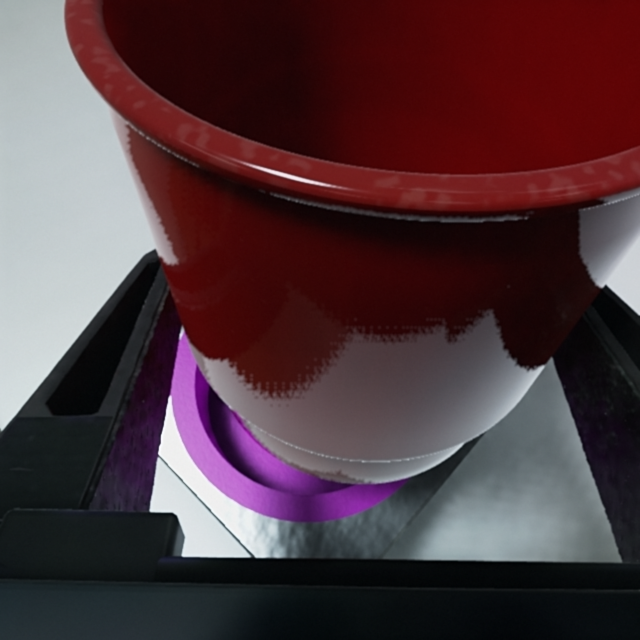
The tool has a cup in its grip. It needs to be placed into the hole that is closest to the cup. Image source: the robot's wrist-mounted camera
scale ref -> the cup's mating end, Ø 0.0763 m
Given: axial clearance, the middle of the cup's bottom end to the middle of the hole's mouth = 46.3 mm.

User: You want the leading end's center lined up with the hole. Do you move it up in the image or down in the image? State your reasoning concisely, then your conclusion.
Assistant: Leading end at (354, 352), hole at (308, 376)
Gap along the axis ≈ 46.3 mm
Pushed straight in, it lands at (344, 396)
Its miss has a component of 20.1 px down in the image
Scale that way ≈ 2.88 px/mm
Offset = 20.1 / 2.88 = 7.0 mm
So: up
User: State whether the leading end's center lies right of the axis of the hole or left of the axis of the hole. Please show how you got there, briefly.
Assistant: Leading end at (354, 352), hole at (308, 376)
Gap along the axis ≈ 46.3 mm
Pushed straight in, it lands at (344, 396)
Its miss has a component of 36.4 px right
Scale that way ≈ 2.96 px/mm
Offset = 36.4 / 2.96 = 12.3 mm
So: right
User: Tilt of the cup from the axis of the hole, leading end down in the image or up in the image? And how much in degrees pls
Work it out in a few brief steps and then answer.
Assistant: Leading end at (354, 352)
50 mm back along its center line: (375, 205)
If it were straight, that would be at (376, 260)
The difference has a component of 58.8 px up in the image
At about 4.98 px/mm, that's 58.8 / 4.98 = 11.8 mm
Its top leans asin(11.8 / 50) = 14° that way, so its leading end points down in the image
So: down, 14°
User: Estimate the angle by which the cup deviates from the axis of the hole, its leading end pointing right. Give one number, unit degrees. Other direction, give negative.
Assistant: -1
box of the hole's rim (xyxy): [194, 274, 421, 494]
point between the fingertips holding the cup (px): (362, 257)
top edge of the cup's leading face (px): (349, 253)
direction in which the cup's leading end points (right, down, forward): [-0.02, 0.58, 0.81]
